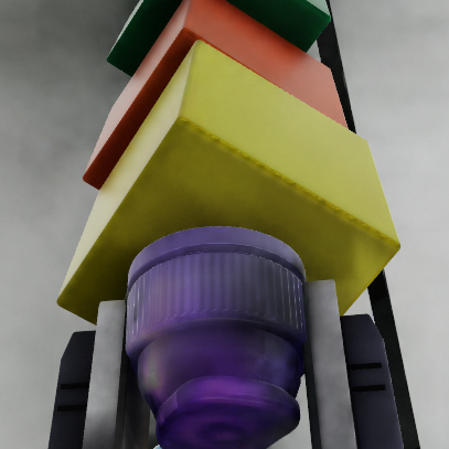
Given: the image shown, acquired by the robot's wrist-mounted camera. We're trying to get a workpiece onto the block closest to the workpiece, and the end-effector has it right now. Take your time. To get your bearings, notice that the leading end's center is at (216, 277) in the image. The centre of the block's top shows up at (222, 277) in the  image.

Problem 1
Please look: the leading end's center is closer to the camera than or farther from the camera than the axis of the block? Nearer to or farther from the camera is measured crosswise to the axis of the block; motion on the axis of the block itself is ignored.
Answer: closer
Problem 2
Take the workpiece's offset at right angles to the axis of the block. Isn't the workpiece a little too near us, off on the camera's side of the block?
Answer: Yes
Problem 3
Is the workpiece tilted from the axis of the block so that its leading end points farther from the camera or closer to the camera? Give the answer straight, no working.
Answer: closer
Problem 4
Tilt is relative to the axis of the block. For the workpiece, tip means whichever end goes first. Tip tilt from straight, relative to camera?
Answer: 23° toward the camera.
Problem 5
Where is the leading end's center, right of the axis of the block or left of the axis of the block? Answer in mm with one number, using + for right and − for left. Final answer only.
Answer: -1
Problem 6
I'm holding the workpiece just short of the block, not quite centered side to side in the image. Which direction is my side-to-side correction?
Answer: Rightward.
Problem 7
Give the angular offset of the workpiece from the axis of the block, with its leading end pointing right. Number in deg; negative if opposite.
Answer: -5
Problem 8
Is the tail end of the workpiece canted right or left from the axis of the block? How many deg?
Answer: 5° right
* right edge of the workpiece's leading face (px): (304, 278)
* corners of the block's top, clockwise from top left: (178, 114), (404, 248), (260, 416), (52, 305)
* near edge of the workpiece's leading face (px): (224, 224)
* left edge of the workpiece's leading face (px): (128, 276)
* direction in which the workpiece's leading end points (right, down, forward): [0.00, -0.72, 0.70]
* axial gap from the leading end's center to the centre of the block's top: 9 mm
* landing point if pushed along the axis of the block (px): (218, 250)
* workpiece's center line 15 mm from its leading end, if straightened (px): (212, 329)
